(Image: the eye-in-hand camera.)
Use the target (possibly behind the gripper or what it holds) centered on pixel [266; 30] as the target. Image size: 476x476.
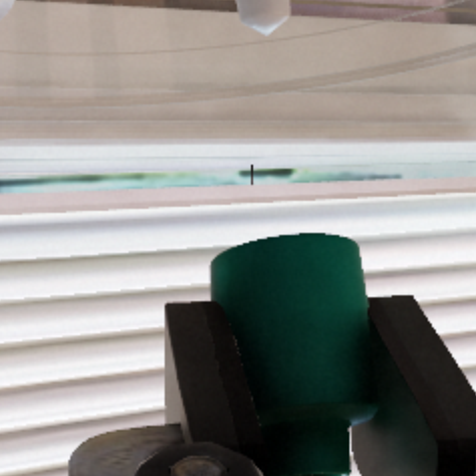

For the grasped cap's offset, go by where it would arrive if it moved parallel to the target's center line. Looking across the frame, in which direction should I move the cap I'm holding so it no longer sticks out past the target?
To the right.
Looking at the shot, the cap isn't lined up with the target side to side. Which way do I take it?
Right
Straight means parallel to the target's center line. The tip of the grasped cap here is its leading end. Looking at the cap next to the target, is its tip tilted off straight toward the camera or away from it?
Its tip is tilted off away from the camera.
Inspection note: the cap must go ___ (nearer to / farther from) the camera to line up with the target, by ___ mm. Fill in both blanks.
Nearer to, 5.4 mm
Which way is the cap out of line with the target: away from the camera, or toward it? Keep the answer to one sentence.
It is out of line away from the camera.
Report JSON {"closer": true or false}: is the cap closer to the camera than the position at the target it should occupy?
{"closer": false}
